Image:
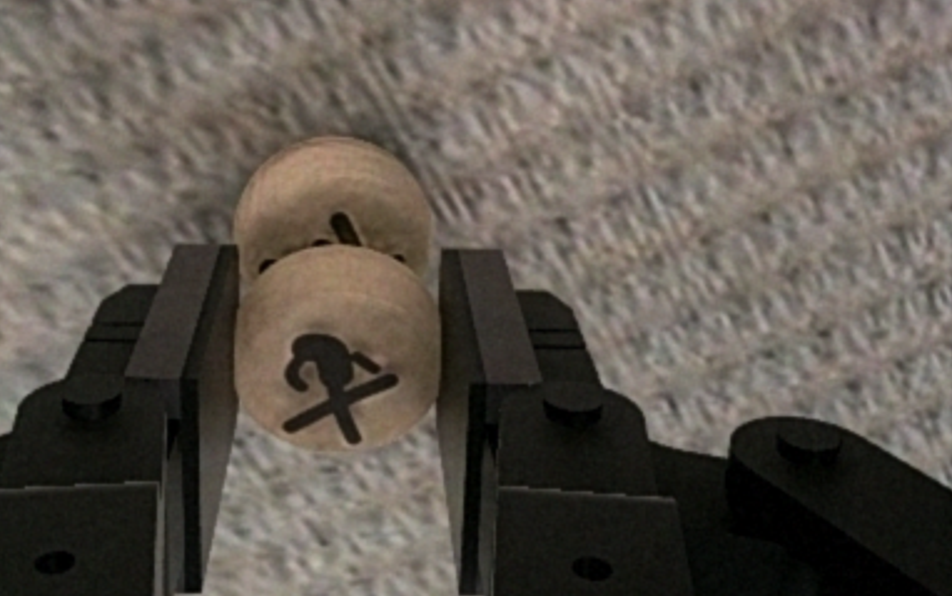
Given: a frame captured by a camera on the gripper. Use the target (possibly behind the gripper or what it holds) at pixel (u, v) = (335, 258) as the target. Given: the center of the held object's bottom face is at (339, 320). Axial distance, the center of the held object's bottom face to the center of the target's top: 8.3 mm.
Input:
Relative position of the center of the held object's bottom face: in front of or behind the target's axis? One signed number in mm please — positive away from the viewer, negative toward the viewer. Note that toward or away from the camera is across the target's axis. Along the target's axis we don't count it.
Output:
3.4
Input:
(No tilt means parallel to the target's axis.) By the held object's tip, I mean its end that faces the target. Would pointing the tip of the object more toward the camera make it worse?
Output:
Yes
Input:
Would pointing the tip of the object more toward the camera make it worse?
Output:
Yes
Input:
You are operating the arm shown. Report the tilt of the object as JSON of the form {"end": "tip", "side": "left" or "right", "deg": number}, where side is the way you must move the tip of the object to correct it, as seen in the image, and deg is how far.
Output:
{"end": "tip", "side": "left", "deg": 5.0}
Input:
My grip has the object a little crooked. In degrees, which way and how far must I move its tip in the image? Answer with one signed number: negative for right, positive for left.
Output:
5.0°
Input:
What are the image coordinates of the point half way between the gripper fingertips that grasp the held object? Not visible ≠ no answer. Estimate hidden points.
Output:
(338, 348)
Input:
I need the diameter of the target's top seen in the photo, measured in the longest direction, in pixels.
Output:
192 px
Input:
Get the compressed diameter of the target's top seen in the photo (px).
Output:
160 px
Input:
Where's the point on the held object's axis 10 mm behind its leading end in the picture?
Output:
(337, 376)
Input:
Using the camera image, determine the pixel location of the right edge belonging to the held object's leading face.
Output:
(439, 314)
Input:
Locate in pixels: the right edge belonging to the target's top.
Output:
(431, 247)
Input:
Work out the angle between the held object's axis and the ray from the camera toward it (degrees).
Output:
39.0 degrees
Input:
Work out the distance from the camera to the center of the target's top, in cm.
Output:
16.9 cm
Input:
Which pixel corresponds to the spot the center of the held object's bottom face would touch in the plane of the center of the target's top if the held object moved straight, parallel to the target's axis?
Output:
(334, 282)
